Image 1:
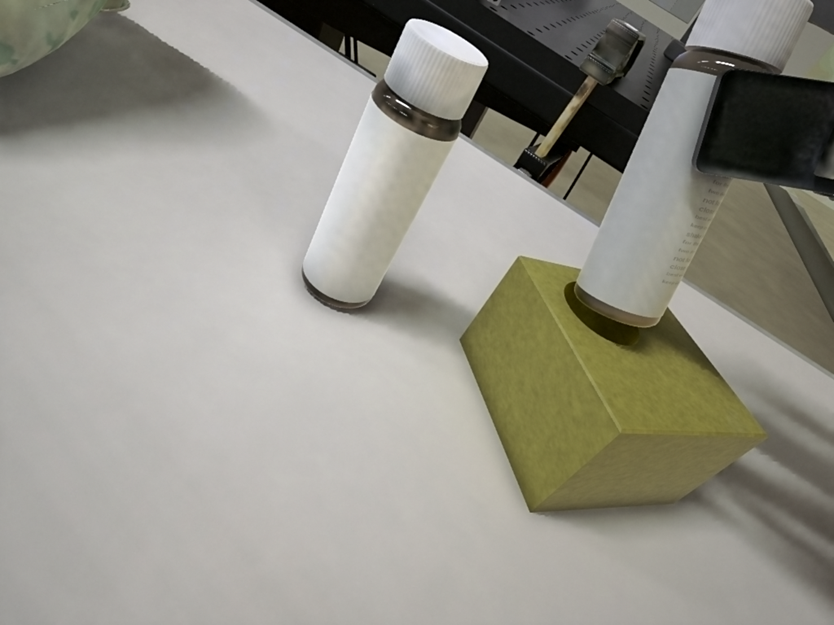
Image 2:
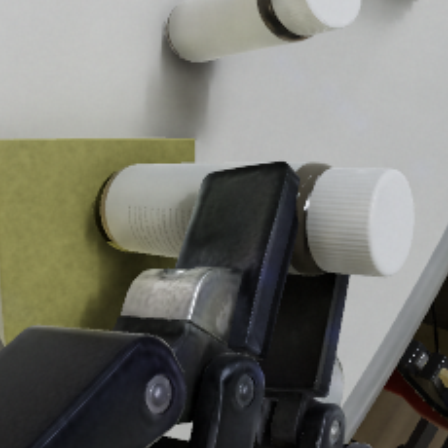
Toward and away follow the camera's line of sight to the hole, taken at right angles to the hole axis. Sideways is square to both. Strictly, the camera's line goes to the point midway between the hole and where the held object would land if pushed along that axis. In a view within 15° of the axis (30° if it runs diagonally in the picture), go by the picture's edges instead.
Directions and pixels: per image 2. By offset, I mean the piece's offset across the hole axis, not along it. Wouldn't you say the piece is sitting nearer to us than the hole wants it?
Yes
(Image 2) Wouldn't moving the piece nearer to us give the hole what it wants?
No
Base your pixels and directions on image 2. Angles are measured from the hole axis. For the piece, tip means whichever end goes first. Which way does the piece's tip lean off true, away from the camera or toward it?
Toward
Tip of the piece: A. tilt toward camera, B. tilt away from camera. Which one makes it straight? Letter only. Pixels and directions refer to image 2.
B
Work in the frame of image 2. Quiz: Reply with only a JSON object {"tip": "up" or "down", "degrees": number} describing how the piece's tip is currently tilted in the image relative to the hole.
{"tip": "down", "degrees": 8}
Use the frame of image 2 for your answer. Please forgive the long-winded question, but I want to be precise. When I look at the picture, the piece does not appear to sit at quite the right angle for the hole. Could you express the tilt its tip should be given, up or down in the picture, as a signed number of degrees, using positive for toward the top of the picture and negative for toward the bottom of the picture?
+8°
